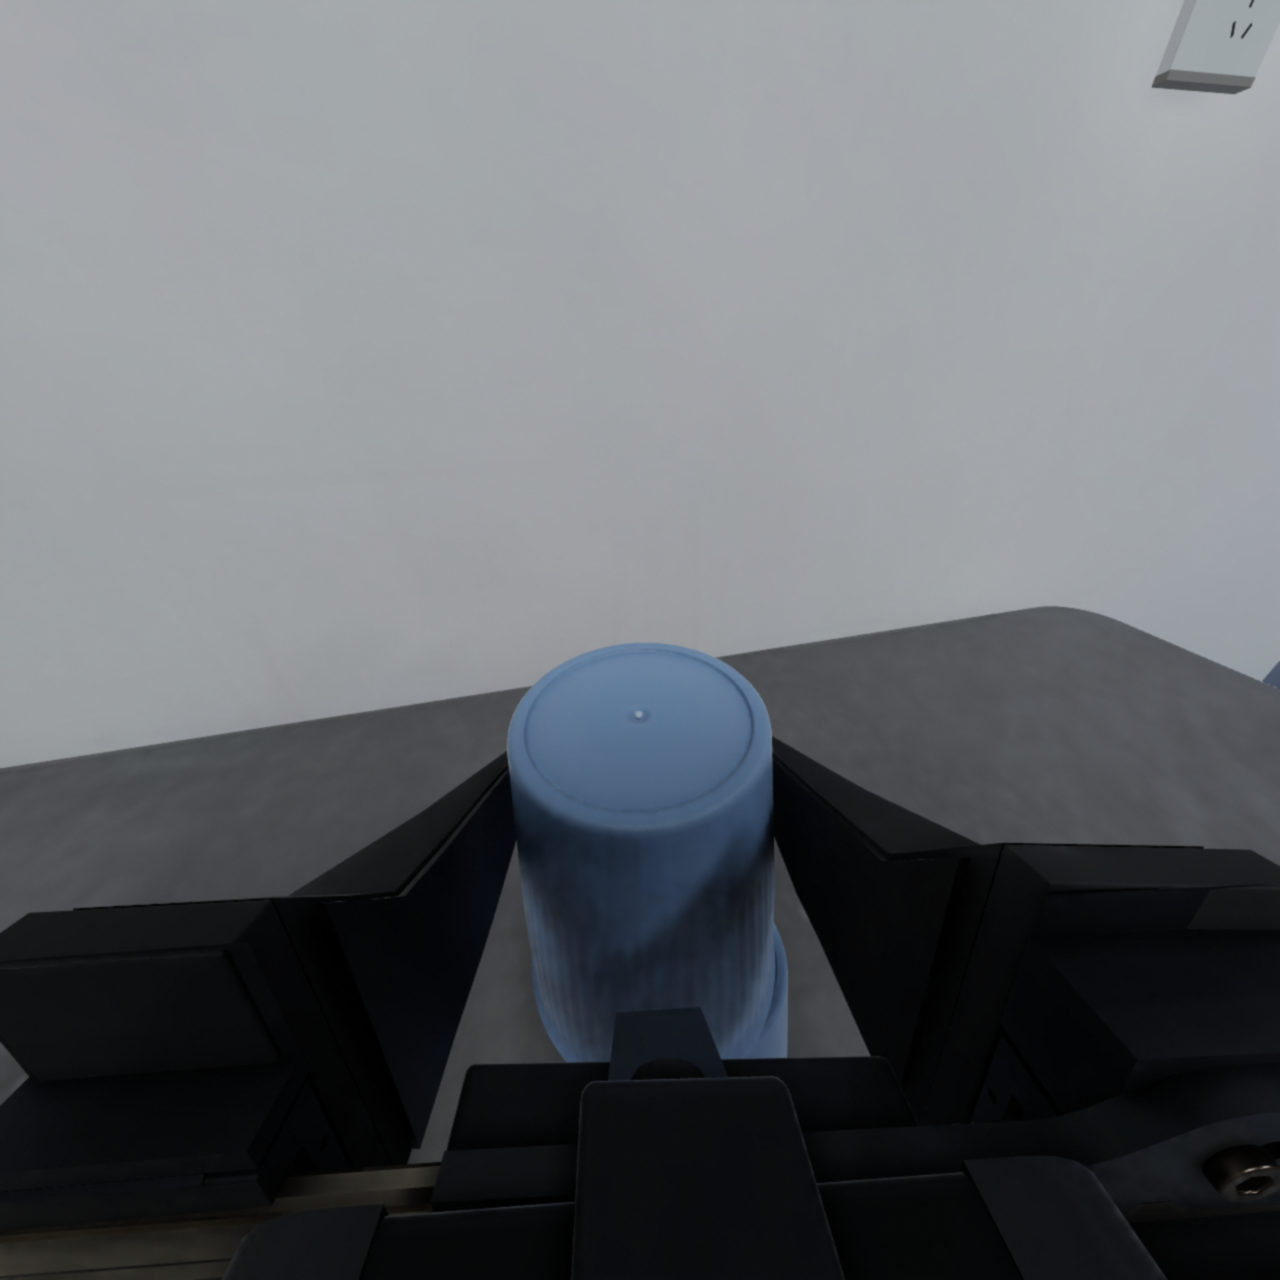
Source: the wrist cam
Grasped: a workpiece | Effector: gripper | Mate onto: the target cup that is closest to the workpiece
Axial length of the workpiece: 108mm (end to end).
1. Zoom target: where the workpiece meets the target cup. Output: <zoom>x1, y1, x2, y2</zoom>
<zoom>360, 520, 1010, 1170</zoom>
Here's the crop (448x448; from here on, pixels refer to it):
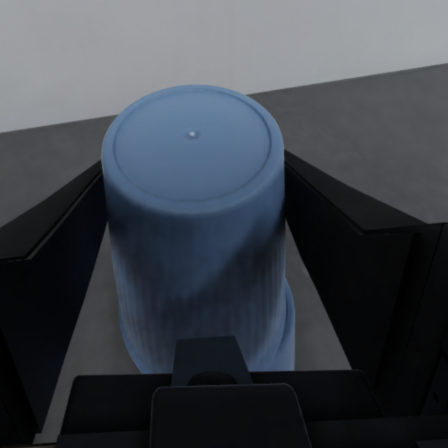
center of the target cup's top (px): [239, 295]
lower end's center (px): [201, 286]
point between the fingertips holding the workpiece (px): [193, 162]
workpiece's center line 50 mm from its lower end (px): [198, 232]
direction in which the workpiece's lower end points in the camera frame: [0.04, 0.83, 0.56]
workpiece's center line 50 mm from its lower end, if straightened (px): [198, 228]
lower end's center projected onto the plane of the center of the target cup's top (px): [201, 297]

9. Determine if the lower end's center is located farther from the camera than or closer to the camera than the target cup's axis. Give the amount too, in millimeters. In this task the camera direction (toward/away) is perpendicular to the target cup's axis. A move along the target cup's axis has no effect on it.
closer, 2.6 mm

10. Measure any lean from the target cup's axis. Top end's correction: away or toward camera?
away

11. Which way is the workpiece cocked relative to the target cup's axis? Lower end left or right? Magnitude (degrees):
0.0°

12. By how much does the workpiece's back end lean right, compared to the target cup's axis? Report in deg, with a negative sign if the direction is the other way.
0.0
